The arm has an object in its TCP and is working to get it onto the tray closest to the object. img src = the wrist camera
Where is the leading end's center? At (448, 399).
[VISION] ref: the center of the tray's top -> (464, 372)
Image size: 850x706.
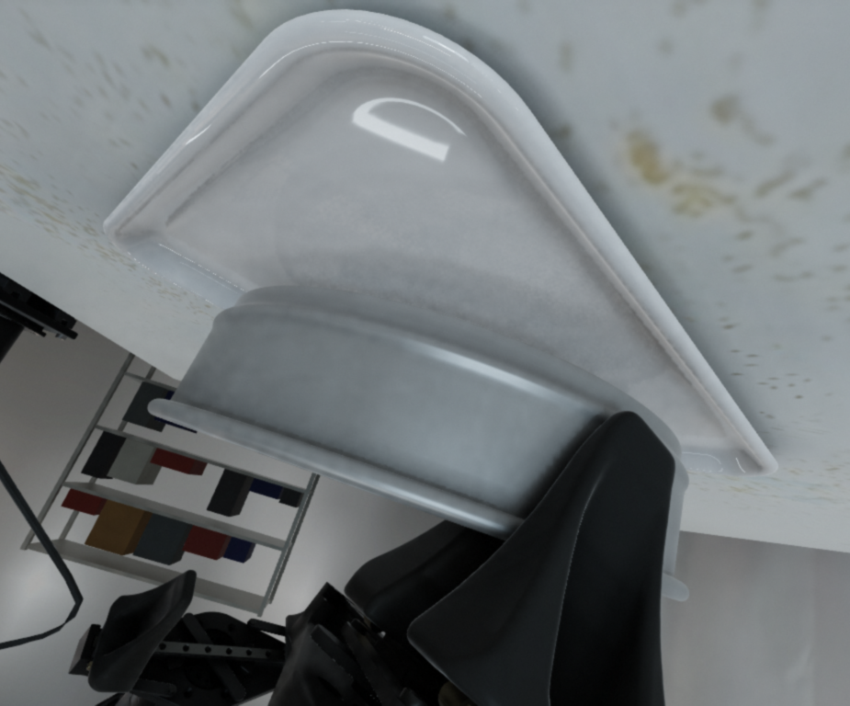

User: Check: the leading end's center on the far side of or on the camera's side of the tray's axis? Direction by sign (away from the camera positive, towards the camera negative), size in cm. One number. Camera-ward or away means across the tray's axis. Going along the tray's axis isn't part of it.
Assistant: 1.13
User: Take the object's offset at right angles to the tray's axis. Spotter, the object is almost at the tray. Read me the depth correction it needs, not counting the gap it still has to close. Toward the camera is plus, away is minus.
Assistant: +11.3 mm
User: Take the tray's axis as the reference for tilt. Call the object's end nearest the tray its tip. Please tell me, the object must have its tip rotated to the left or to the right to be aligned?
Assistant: To the left.
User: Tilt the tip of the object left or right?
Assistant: Left
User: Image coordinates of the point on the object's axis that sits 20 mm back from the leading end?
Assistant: (434, 441)
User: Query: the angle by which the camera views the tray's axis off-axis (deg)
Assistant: 73
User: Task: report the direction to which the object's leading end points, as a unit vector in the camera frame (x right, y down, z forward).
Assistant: [0.31, -0.90, 0.32]
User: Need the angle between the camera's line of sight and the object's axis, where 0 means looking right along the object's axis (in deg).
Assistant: 77
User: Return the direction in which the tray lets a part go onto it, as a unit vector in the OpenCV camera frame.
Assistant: [0.28, -0.90, 0.32]
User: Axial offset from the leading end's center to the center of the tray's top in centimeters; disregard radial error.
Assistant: 1.10 cm
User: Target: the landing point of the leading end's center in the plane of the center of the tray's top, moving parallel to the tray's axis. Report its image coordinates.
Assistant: (455, 377)
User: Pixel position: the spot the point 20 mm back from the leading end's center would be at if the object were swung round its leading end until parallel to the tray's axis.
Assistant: (435, 442)
